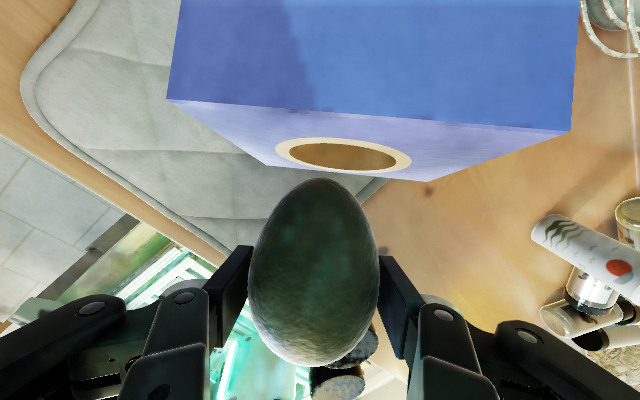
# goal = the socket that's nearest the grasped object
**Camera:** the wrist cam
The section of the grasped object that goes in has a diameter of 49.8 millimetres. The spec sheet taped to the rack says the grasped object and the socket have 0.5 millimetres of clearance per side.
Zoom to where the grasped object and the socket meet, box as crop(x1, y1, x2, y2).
crop(140, 70, 470, 400)
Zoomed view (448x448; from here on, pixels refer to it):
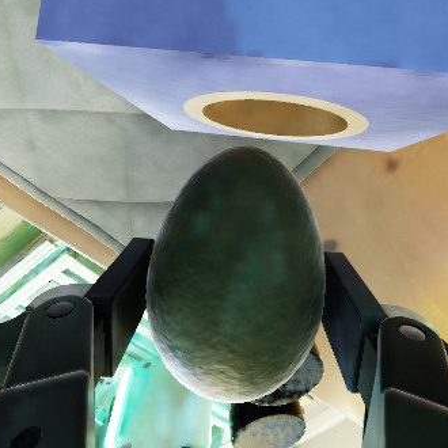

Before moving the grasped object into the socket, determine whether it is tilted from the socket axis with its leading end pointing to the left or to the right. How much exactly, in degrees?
left, 1 degree

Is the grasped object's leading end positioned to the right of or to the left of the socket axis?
left
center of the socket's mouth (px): (273, 121)
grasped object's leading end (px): (249, 145)
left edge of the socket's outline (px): (202, 114)
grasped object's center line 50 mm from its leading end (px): (235, 289)
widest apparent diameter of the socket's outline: 146 px
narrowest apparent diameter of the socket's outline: 35 px
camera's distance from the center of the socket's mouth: 11.3 cm
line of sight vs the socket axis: 77 degrees
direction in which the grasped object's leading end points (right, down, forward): [0.10, -0.99, 0.04]
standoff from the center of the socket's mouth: 10 mm
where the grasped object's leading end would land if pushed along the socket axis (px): (253, 118)
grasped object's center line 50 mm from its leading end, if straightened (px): (232, 289)
